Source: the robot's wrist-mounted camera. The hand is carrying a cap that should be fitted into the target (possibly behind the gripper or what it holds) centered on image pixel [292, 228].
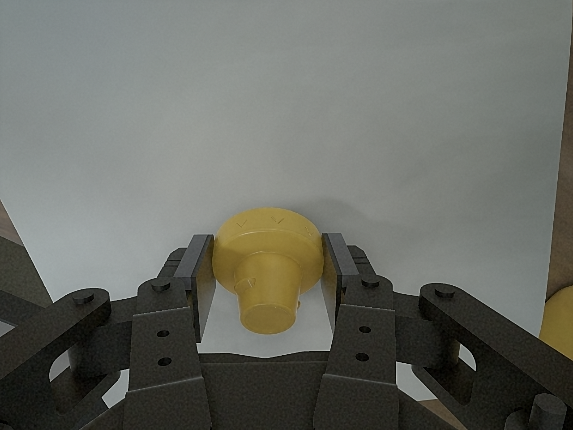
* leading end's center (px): (268, 246)
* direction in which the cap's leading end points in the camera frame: [-0.03, -0.68, 0.73]
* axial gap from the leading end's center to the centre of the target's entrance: 12 mm
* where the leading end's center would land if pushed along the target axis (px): (268, 232)
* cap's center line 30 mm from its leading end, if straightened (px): (267, 293)
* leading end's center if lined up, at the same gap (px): (293, 242)
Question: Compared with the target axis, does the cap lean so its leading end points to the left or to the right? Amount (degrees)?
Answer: right, 1°
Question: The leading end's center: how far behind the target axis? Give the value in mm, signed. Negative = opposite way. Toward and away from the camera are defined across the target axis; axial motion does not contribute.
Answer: +1
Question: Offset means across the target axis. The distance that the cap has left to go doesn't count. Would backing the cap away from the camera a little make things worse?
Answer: Yes
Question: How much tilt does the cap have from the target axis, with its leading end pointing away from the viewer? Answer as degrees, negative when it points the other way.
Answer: -18
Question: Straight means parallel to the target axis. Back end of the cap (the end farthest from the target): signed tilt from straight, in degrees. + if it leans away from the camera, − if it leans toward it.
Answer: 18°
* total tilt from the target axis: 18°
